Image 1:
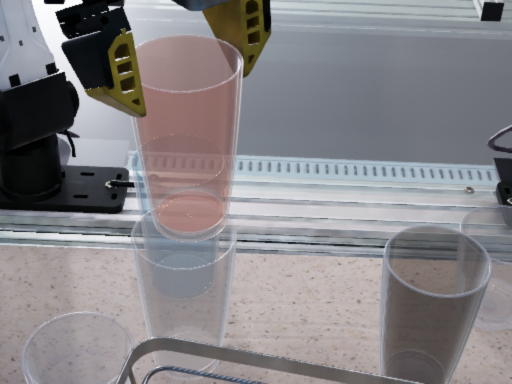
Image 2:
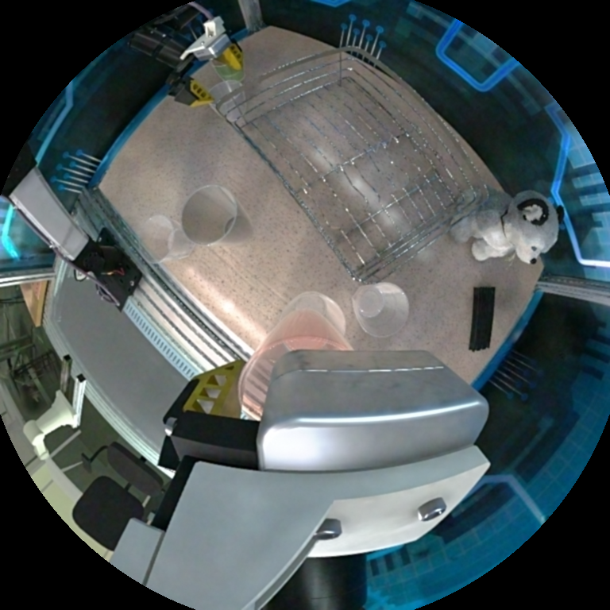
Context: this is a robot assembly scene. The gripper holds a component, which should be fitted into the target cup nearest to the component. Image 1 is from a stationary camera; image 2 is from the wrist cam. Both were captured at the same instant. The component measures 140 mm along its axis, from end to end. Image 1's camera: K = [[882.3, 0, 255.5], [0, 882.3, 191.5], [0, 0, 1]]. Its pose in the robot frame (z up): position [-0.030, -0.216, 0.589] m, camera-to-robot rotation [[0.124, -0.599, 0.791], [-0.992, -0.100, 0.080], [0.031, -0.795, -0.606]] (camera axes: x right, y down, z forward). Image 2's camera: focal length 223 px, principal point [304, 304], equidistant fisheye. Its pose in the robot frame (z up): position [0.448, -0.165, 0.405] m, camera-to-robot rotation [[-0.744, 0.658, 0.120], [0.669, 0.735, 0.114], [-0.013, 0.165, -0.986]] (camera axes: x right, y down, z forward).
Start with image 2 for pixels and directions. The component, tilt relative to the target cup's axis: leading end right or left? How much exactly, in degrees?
left, 1°
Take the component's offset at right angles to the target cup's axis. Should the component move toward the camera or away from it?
toward
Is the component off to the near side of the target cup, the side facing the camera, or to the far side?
far
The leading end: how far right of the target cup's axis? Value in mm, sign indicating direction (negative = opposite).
-9.2
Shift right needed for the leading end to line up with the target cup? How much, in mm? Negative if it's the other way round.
9.2
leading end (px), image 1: [190, 218]
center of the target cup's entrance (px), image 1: [184, 234]
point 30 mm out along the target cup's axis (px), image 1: [183, 204]
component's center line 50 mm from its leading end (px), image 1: [188, 167]
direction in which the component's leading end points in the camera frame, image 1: [-0.01, 0.80, 0.60]
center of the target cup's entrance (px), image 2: [312, 327]
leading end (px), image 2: [304, 332]
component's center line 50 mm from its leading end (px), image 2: [304, 347]
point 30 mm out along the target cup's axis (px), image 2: [312, 334]
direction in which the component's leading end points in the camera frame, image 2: [0.00, -0.18, 0.98]
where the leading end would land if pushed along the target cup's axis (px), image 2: [304, 330]
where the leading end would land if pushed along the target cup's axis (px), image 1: [190, 227]
